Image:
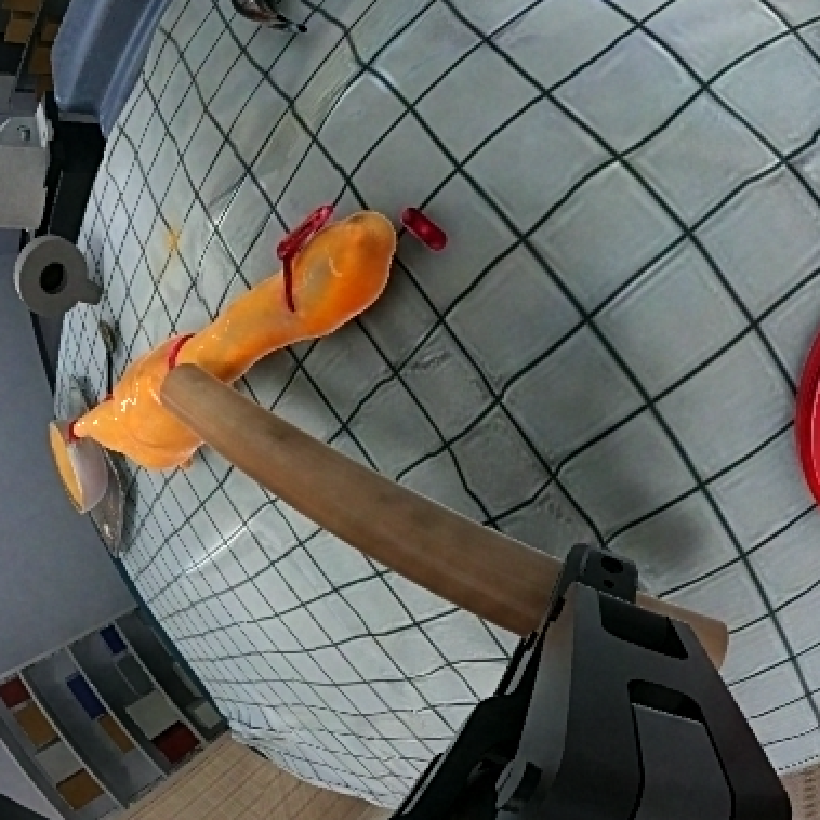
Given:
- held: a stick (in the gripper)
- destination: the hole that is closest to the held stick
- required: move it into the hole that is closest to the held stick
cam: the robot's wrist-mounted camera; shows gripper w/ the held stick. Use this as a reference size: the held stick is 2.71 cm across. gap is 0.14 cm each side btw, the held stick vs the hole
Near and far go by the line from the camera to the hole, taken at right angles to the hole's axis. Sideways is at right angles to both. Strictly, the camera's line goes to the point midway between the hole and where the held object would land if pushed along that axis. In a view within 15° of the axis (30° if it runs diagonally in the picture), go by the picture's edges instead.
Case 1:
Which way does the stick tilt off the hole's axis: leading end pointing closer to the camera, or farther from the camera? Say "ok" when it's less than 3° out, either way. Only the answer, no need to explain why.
ok

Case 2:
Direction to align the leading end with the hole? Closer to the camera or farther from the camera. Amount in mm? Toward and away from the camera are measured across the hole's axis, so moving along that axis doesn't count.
Hard to tell from this view: somewhere between 7 mm closer and 4 mm farther. I'd look again from closer, or from another side.

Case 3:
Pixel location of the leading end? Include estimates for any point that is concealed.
[182, 388]

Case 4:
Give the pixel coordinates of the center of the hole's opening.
[54, 278]

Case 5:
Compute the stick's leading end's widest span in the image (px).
55 px

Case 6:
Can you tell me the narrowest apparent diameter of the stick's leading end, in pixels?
42 px

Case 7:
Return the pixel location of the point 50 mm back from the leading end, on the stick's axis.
[245, 434]

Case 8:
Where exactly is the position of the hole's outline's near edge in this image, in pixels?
[43, 268]

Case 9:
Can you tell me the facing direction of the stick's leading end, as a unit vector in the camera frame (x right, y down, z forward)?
[-0.86, -0.34, 0.39]

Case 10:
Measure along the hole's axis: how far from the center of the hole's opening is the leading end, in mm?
Hard to tell at this size: about 225 to 271 mm. A closer look would settle it.

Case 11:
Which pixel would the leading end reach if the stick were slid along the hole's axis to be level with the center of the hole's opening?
[55, 280]

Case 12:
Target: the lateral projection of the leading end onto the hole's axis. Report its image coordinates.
[180, 386]
